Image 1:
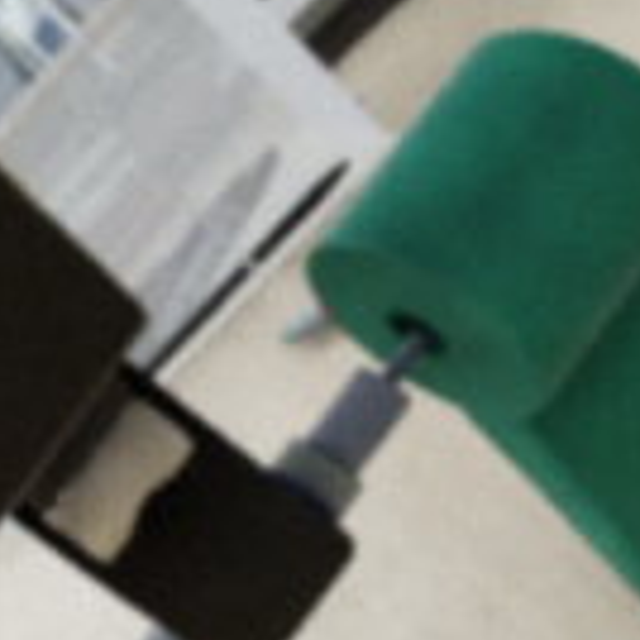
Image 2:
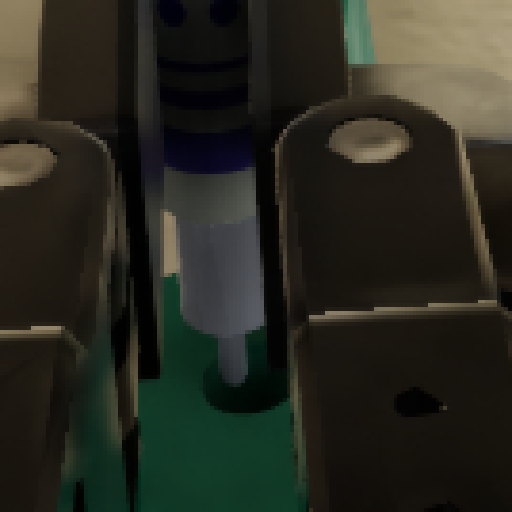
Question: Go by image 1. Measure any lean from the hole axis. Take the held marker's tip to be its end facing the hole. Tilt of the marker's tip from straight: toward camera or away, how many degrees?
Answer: Toward, 7.6°
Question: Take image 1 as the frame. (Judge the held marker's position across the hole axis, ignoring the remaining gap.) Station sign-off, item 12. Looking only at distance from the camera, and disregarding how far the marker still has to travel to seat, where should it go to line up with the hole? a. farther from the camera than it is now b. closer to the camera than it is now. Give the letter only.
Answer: a
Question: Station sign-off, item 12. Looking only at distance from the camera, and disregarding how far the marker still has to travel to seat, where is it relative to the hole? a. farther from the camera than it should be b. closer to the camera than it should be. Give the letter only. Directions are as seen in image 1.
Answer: b
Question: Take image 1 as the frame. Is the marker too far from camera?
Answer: No
